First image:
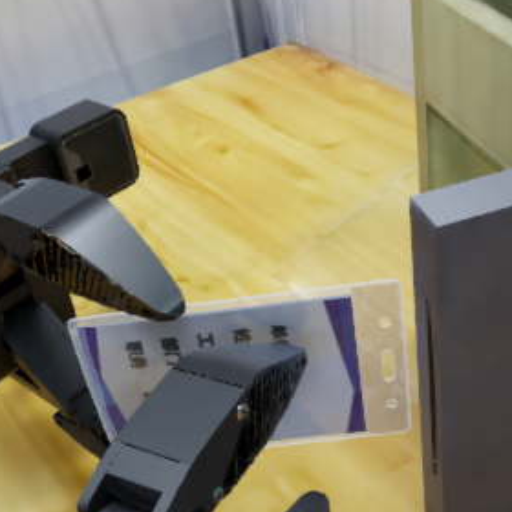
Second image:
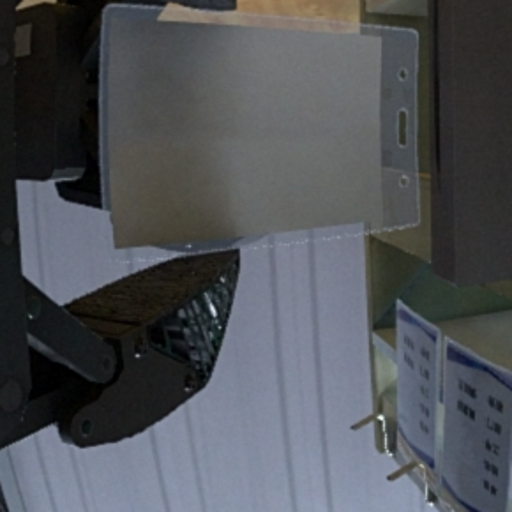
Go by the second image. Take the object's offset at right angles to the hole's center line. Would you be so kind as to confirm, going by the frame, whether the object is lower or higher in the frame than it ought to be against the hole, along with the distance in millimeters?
Lower, 20 mm
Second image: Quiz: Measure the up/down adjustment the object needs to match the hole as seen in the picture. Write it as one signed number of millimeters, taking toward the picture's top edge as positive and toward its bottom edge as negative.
+20 mm
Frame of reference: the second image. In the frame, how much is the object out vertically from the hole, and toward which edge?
20 mm, toward the bottom edge
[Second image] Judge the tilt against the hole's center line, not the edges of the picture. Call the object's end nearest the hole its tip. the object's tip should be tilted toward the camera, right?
yes
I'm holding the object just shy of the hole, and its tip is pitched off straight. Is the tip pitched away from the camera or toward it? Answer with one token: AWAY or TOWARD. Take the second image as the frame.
AWAY
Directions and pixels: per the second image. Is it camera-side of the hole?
Yes.
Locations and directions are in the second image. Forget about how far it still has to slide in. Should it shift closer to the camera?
No
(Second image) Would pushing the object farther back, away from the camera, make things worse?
No
